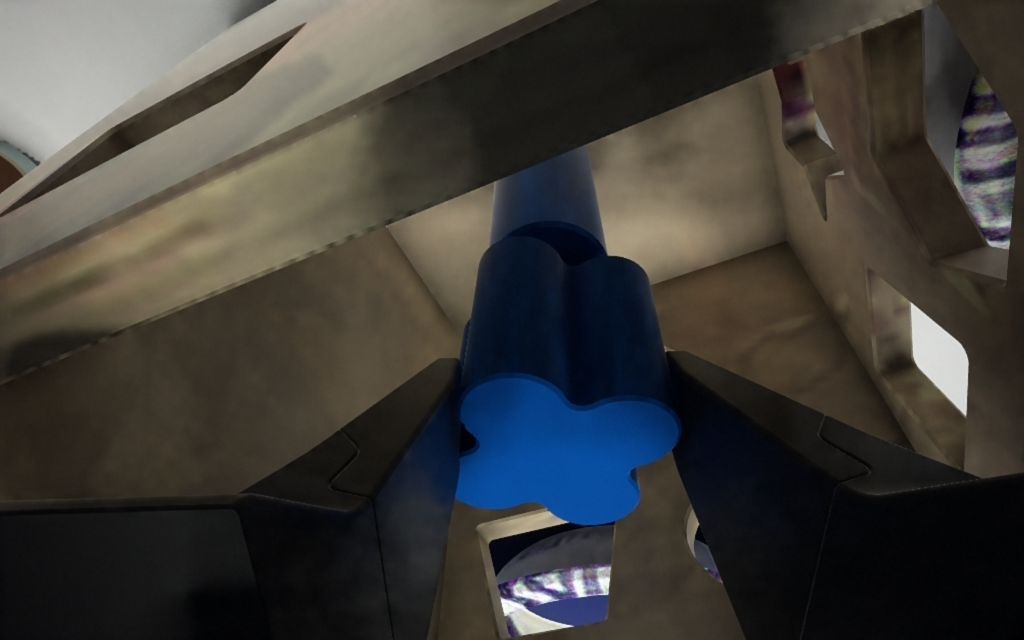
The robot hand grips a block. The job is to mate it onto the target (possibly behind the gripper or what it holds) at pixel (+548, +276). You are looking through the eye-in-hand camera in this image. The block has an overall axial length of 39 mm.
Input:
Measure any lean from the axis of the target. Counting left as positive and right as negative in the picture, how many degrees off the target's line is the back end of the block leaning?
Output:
1.7°
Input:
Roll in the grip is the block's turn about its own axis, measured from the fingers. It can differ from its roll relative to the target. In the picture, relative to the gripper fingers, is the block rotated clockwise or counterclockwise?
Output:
It's rotated clockwise.
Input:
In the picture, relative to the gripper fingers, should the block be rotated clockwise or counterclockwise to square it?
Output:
It should be rotated counterclockwise.
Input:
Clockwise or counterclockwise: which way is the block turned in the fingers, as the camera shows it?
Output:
clockwise
